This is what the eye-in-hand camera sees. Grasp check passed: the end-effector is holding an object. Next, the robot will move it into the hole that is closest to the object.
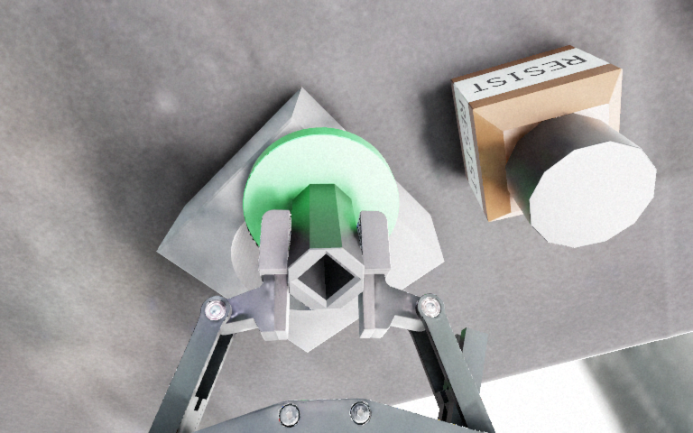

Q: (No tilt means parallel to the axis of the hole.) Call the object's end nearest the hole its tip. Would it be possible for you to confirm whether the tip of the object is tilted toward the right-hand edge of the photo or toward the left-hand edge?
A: It is tilted toward the left-hand edge.
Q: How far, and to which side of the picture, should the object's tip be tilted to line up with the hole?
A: 4° to the right
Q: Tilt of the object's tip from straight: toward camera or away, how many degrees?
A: Away, 5°
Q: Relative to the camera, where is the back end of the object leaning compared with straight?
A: Toward the camera
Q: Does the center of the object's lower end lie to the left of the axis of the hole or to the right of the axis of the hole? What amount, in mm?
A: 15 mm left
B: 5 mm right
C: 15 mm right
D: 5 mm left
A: B
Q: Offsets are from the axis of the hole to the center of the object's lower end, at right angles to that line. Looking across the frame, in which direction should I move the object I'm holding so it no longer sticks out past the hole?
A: To the left.
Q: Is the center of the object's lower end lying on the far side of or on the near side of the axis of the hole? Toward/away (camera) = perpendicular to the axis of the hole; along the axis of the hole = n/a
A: Near side
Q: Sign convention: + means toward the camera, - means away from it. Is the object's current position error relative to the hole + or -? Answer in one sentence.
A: The error is +.
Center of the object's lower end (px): [321, 199]
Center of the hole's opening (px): [299, 261]
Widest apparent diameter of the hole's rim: 137 px
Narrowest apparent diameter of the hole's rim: 106 px
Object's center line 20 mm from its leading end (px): [323, 227]
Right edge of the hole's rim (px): [366, 269]
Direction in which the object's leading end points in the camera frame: [-0.08, -0.48, 0.87]
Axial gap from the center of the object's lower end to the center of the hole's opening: 4 mm
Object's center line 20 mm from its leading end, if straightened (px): [318, 231]
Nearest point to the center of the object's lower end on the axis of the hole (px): [298, 267]
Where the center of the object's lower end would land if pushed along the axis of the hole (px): [322, 194]
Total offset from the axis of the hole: 33 mm
